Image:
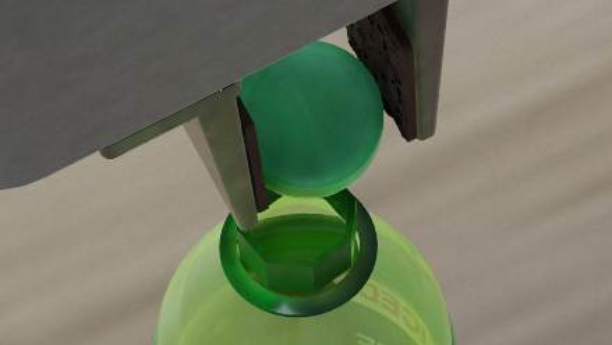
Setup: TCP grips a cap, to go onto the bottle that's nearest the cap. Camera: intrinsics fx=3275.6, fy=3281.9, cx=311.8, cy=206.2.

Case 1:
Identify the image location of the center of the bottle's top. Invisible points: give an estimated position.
(296, 214)

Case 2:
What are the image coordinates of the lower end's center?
(306, 126)

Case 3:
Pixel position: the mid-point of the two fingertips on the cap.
(307, 126)

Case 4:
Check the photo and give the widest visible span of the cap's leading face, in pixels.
148

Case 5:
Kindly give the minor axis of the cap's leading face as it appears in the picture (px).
144

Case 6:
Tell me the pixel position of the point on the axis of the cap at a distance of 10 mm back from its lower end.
(307, 117)

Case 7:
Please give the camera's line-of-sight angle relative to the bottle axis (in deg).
28

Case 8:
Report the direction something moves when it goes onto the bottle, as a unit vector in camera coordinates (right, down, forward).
[0.02, 0.48, 0.88]

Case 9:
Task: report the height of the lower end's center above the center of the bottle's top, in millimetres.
14.6

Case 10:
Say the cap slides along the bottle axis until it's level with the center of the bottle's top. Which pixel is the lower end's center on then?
(307, 162)

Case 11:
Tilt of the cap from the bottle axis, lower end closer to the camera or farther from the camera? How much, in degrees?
19° farther

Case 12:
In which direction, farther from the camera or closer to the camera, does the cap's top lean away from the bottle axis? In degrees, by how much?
19° closer

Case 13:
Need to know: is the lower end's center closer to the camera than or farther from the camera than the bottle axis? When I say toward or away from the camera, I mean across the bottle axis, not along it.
Farther

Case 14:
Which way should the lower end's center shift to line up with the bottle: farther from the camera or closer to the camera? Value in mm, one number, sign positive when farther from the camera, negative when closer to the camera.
-11.5

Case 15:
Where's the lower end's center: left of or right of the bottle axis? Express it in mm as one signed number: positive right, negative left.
2.7

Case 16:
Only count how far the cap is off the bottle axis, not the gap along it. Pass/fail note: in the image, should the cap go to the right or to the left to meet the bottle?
To the left
